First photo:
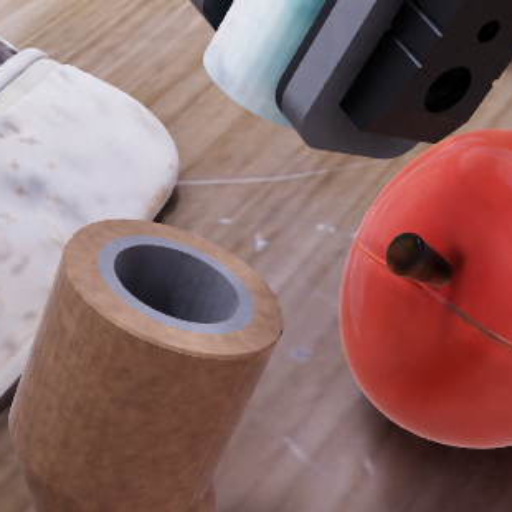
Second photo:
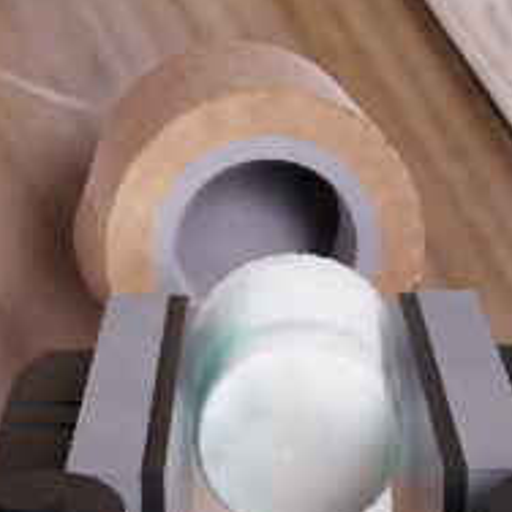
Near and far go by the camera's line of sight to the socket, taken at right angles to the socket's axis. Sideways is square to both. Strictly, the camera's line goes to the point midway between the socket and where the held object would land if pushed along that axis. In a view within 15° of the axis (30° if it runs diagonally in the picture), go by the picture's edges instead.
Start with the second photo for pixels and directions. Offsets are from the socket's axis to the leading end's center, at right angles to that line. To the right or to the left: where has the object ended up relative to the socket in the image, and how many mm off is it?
To the left, 1.5 mm
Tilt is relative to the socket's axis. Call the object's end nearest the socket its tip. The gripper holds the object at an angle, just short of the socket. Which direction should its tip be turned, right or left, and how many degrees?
Left, 7 degrees
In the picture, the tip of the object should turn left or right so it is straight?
left
